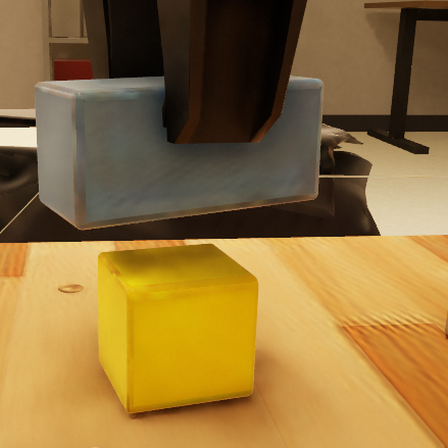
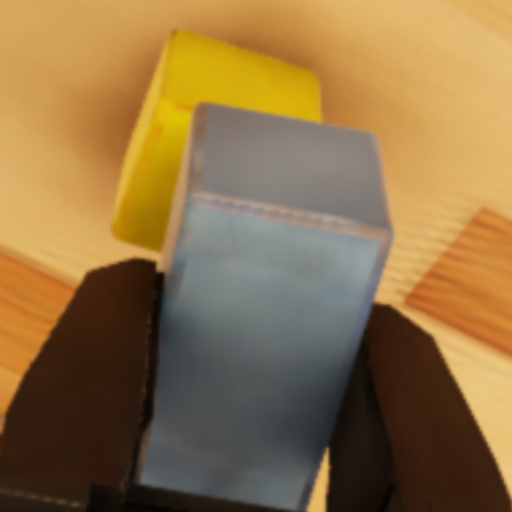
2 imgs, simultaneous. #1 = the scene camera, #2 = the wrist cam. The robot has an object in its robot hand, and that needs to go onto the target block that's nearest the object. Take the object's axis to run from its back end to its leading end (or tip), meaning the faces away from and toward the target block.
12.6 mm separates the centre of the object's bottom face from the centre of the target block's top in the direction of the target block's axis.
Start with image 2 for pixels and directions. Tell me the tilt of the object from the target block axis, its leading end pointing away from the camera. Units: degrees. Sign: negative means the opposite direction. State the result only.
1

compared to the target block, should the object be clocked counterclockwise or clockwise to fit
clockwise

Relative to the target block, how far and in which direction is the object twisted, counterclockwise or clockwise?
It's twisted 8° counterclockwise.

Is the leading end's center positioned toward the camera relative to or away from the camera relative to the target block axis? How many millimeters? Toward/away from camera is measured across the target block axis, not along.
Away, 5.6 mm

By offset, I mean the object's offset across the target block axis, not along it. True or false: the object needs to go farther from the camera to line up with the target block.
False

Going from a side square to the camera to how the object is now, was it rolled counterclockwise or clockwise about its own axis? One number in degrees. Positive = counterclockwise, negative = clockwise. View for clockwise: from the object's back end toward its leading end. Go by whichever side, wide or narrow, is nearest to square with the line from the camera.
-12

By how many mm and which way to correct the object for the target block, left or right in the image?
6.5 mm left

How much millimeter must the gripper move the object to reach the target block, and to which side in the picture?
6.5 mm to the left

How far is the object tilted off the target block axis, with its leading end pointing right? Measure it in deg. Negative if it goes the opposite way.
-1
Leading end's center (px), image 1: (179, 201)
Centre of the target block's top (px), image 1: (174, 263)
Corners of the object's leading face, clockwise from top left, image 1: (37, 202), (254, 178), (320, 200), (78, 232)
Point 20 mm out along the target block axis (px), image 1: (176, 178)
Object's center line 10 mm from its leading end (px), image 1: (179, 160)
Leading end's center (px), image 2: (248, 270)
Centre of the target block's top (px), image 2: (213, 197)
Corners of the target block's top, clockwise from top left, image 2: (160, 99), (325, 152), (262, 289), (107, 241)
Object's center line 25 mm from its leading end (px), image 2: (247, 367)
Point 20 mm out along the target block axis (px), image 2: (208, 266)
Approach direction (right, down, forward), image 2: [0.07, -0.49, 0.87]
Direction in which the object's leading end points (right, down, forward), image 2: [0.06, -0.48, 0.88]
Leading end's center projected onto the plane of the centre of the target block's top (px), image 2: (249, 227)
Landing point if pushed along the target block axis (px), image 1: (178, 252)

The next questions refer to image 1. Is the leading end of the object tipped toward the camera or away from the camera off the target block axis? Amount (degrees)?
0°
